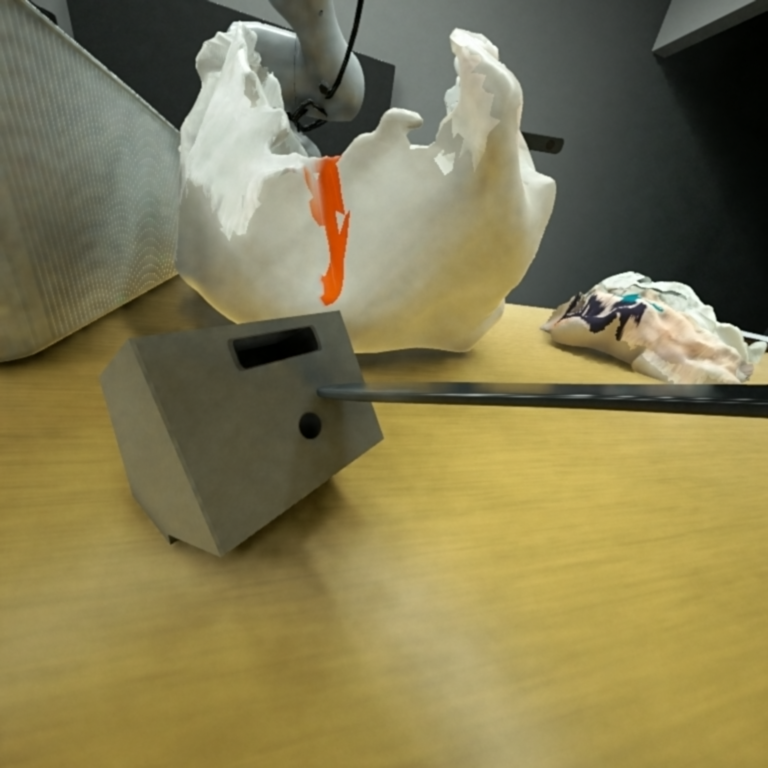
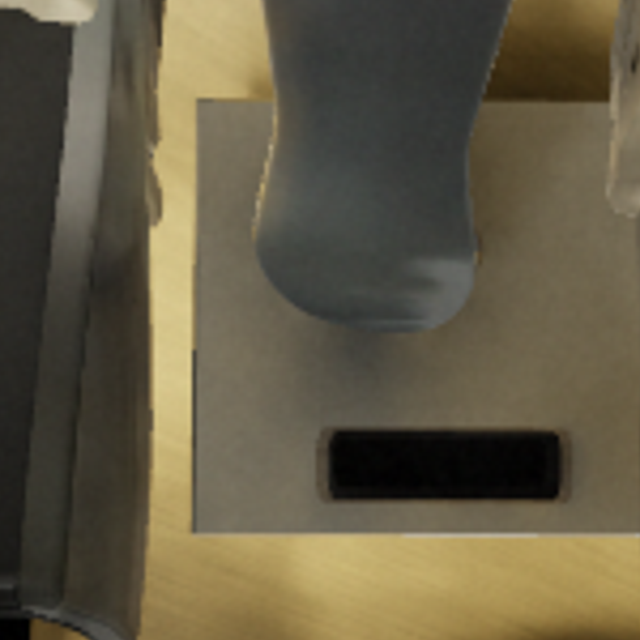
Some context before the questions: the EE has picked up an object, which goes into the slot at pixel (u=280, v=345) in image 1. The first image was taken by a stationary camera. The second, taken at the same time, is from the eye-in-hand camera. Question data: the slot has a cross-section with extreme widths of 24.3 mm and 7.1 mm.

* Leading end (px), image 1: (325, 389)
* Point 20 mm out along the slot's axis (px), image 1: (329, 321)
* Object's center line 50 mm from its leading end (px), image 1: (505, 393)
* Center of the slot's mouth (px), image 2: (444, 465)
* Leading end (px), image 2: (363, 321)
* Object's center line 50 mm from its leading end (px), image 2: (371, 181)
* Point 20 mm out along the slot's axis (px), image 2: (452, 478)
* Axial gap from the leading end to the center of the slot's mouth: 0.001 m
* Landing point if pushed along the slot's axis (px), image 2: (363, 321)
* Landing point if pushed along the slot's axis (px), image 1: (323, 389)
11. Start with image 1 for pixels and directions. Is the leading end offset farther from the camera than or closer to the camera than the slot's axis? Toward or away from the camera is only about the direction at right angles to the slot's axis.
Farther
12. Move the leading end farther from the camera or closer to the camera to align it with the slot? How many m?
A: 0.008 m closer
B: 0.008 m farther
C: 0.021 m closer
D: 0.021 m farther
A
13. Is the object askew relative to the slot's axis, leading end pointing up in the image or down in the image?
Up
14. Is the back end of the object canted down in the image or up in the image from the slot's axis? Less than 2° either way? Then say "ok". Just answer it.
Down
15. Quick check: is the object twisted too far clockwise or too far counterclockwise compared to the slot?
clockwise
